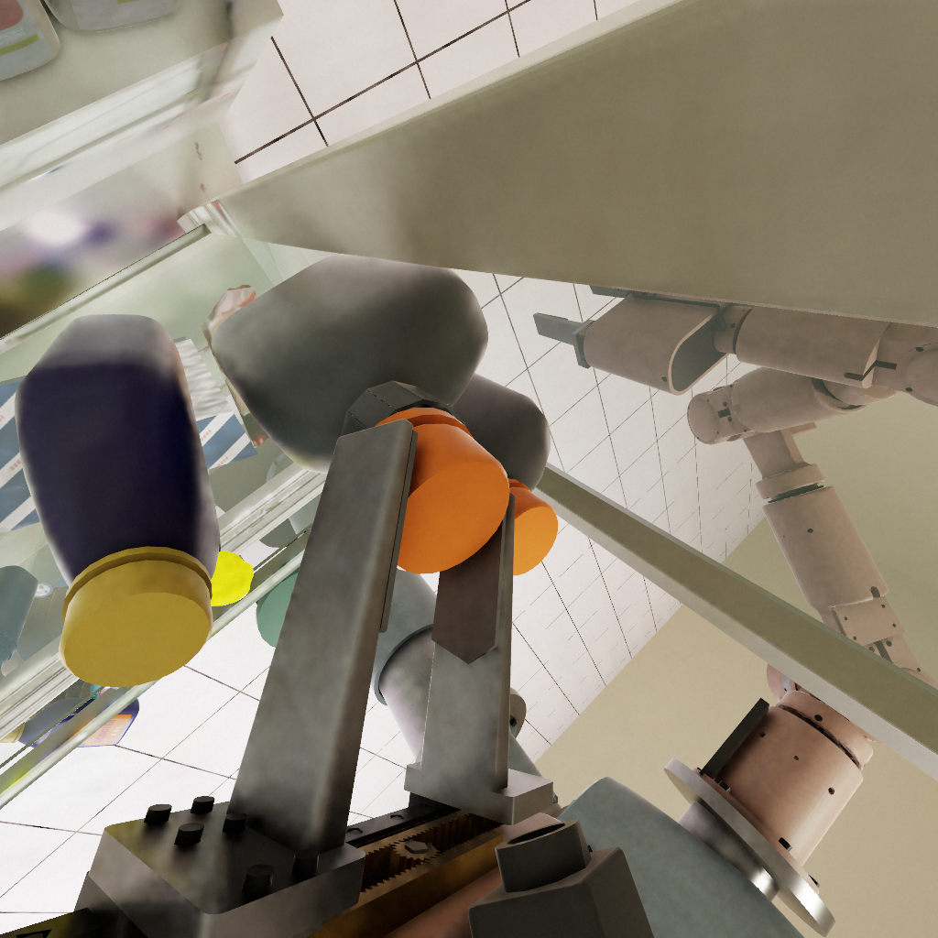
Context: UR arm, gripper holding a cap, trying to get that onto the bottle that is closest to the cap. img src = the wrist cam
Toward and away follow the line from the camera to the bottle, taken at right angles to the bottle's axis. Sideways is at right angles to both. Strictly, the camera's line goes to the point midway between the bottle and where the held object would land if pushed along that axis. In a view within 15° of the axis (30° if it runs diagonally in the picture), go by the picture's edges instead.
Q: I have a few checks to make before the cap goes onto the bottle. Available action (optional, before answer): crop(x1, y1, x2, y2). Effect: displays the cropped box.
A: crop(230, 370, 490, 630)
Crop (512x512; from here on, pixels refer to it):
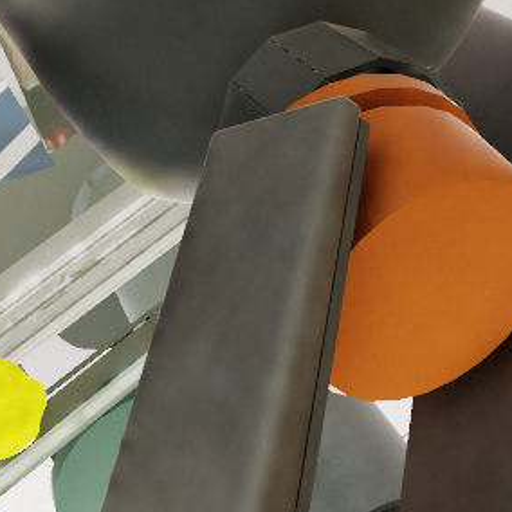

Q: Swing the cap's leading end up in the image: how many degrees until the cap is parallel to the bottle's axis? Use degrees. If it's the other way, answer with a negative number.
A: -6

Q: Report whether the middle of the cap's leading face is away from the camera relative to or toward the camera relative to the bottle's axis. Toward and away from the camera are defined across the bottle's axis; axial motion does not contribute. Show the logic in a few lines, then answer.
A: Leading end at [355, 196], bottle at [374, 168]
Gap along the axis ≈ 5.2 mm
Pushed straight on, it lands at [342, 184]
Its miss has a component of 14.0 px toward the camera
Scale that way ≈ 4.67 px/mm
Offset = 14.0 / 4.67 = 3.0 mm
So: Toward

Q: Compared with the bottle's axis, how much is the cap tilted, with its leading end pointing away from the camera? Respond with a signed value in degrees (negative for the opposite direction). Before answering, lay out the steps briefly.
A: If it were straight, the cap would be seen about 36° from end-on
It's seen about 43° from end-on
Its back end leans 43 - 36 = 7° away from the camera, so its leading end points toward the camera
So: -7
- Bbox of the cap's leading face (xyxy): [222, 73, 470, 304]
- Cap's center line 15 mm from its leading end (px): [397, 246]
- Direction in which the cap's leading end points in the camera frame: [-0.53, -0.52, 0.67]
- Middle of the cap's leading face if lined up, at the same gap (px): [388, 180]
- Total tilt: 8°
